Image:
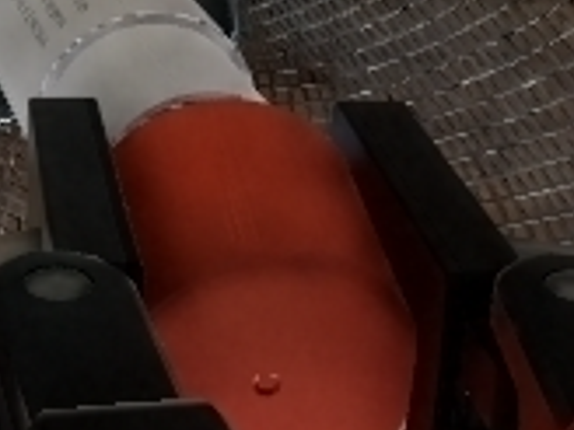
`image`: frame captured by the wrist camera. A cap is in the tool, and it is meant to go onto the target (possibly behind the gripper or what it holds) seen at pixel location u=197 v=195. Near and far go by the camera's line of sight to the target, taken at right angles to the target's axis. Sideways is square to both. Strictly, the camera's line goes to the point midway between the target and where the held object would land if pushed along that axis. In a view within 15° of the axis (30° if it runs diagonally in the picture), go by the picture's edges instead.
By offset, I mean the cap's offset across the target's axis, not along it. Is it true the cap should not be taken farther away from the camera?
No
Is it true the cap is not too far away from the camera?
Yes
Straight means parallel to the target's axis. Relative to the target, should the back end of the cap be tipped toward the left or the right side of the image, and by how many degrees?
Toward the right side, 10.5 degrees
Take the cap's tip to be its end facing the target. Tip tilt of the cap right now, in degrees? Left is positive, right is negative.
-10.5°
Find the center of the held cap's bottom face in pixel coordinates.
[218, 217]
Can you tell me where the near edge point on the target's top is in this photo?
[140, 112]
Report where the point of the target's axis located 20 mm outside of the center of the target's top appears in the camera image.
[265, 293]
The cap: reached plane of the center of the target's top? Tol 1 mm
No
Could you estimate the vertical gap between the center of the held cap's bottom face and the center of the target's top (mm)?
7.8 mm
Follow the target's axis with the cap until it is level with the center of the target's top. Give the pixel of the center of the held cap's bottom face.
[194, 182]
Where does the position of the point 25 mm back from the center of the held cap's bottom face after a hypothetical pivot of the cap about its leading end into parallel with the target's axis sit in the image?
[315, 355]
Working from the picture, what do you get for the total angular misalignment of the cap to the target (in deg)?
10.6°
